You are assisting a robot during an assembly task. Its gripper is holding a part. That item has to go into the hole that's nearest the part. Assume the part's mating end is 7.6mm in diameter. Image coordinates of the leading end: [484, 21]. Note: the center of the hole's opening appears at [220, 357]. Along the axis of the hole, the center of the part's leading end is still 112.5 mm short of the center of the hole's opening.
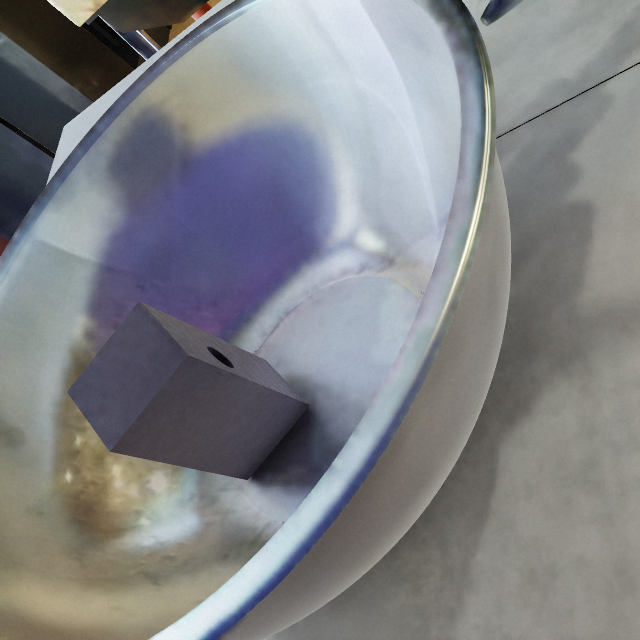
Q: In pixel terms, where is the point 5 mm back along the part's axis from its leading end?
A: [497, 7]
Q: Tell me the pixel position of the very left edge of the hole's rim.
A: [207, 346]
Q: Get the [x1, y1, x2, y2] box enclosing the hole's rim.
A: [207, 346, 233, 368]
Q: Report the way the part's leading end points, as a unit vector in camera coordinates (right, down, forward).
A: [-0.69, 0.73, 0.02]
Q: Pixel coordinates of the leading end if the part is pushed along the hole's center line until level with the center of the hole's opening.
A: [214, 355]
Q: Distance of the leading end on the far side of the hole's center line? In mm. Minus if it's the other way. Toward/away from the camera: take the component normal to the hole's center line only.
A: -4
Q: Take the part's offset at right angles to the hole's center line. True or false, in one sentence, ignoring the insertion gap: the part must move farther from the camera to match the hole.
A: True, it must move farther from the camera.
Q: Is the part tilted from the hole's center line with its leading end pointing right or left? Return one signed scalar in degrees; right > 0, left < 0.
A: -4
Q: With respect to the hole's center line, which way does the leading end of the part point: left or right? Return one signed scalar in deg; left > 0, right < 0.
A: 4
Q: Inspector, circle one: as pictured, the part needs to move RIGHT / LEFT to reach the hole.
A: Right
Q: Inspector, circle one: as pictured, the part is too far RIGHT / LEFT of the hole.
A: Left
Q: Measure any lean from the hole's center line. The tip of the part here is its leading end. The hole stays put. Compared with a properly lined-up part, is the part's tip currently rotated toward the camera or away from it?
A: The tip is rotated 3° toward the camera.
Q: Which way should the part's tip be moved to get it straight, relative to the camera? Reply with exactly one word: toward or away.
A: away
